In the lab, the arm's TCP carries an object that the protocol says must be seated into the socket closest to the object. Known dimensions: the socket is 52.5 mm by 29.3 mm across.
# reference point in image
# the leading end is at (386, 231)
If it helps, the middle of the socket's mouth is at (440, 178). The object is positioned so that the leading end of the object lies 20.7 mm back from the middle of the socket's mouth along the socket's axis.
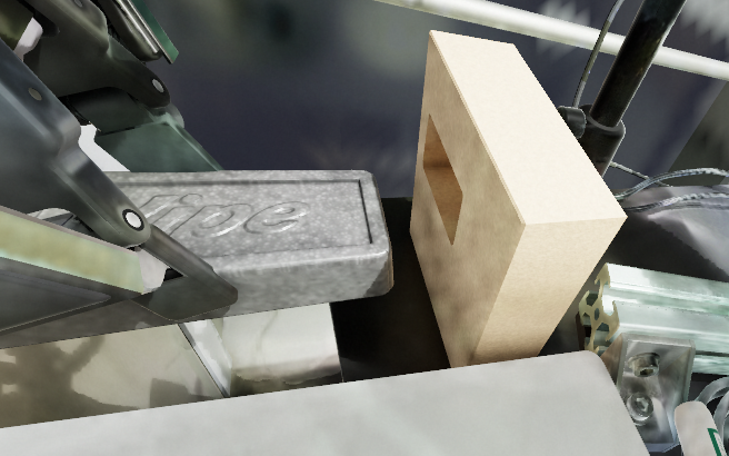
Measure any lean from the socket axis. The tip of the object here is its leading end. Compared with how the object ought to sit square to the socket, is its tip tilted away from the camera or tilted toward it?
Toward it
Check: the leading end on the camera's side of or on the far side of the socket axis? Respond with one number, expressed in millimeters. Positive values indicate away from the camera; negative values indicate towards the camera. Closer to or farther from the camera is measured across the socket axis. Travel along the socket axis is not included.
19
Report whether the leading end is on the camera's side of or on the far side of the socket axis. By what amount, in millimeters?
19 mm to the far side
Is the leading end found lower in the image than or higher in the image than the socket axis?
Lower
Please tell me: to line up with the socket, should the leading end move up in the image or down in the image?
Up
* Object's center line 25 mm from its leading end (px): (321, 235)
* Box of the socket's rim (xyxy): [422, 110, 464, 248]
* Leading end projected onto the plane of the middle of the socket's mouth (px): (433, 227)
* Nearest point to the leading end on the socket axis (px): (387, 179)
